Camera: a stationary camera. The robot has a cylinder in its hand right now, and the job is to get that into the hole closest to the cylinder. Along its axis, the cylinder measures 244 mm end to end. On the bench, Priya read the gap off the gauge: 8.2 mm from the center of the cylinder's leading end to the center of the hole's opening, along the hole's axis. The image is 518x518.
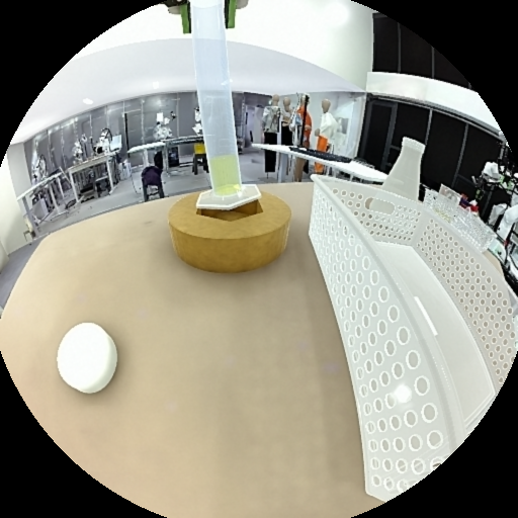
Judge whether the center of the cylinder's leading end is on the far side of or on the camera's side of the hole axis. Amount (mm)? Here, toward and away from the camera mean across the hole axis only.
Can't tell exactly from this view: somewhere between 2.0 mm to the far side and 15.0 mm to the far side. I'd look again from closer, or from another side.
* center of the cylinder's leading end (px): (228, 196)
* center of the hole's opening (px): (229, 205)
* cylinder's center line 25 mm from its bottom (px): (225, 175)
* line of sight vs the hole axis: 67.5 deg
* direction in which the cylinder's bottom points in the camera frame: [0.08, 0.78, 0.62]
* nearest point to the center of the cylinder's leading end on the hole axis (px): (229, 198)
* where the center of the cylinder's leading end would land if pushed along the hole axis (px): (228, 203)
